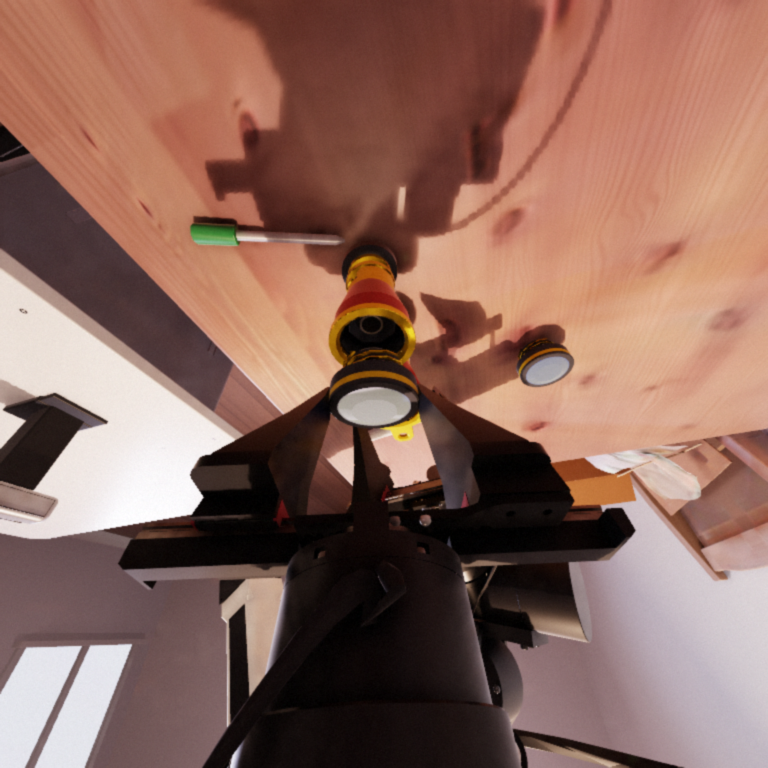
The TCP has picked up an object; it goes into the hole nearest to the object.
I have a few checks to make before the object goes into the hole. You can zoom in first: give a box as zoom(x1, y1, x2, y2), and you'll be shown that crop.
zoom(280, 230, 460, 410)
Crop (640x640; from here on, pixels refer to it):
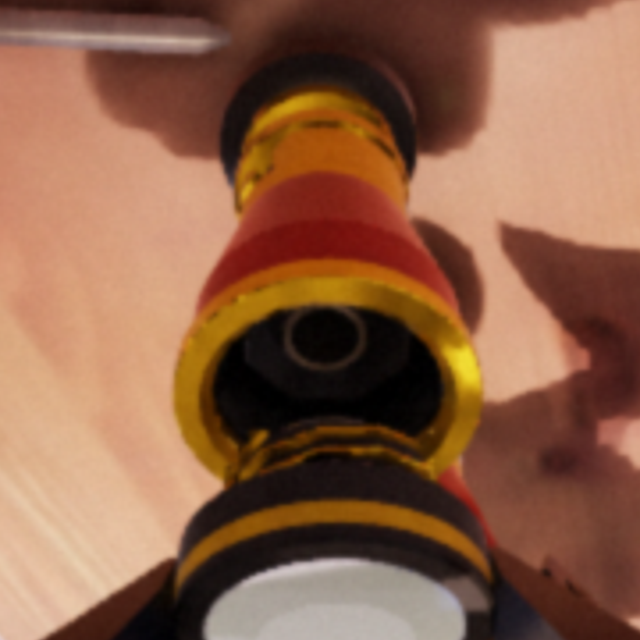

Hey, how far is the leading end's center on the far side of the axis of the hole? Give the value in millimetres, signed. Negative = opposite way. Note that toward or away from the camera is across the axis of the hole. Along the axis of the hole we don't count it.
11.5

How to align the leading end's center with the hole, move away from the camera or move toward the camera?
Toward

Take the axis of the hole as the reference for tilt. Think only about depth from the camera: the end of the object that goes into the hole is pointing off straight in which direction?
Toward the camera

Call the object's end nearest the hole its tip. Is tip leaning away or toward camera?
toward

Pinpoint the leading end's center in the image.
(331,467)

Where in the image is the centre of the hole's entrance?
(329,408)

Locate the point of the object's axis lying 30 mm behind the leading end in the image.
(335,608)

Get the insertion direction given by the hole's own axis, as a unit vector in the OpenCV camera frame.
[-0.05, -0.75, 0.66]

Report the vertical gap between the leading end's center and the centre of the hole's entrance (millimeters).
3.2 mm

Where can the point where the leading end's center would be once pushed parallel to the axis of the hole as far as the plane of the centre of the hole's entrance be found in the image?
(330,455)

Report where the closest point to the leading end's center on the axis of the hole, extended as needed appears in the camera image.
(329,420)
